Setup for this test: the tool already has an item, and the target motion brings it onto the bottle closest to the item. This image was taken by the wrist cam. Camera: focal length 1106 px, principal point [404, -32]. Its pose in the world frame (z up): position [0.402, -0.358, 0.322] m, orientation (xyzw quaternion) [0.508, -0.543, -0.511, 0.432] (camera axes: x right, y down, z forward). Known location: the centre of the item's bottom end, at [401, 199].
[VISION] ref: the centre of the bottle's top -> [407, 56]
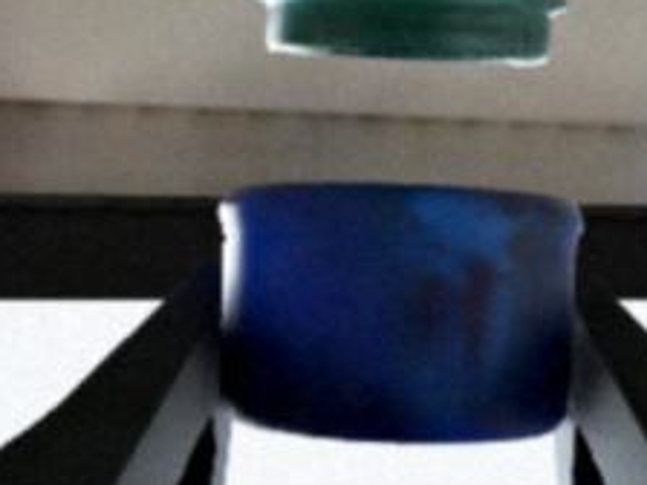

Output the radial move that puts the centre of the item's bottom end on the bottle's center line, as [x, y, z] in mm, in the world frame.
[2.4, -0.2, 0.0]
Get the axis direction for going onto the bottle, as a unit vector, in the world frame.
[0.00, 0.00, -1.00]
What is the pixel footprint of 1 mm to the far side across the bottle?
0.3
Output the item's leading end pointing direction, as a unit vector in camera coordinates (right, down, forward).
[0.04, -0.96, 0.28]
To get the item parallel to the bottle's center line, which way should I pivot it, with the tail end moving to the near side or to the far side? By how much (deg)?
far side, 10 degrees
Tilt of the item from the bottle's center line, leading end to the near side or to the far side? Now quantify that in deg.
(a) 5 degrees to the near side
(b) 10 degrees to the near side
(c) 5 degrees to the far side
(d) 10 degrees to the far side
d
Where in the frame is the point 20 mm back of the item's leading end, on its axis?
[393, 419]
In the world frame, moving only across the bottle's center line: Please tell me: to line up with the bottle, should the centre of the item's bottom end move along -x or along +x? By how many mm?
Can't tell exactly from this view: somewhere between 5.0 mm -x and 6.0 mm +x. A closer look or another angle would help.
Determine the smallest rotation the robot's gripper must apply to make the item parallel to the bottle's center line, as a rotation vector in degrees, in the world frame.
[-2, -10, 0]
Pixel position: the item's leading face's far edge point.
[401, 211]
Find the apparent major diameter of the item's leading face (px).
360 px
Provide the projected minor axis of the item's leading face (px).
29 px
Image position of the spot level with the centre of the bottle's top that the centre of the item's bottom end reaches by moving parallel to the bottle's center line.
[408, 57]
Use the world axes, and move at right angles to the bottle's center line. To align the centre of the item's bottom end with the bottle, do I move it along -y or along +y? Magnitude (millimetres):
-y, 0.2 mm
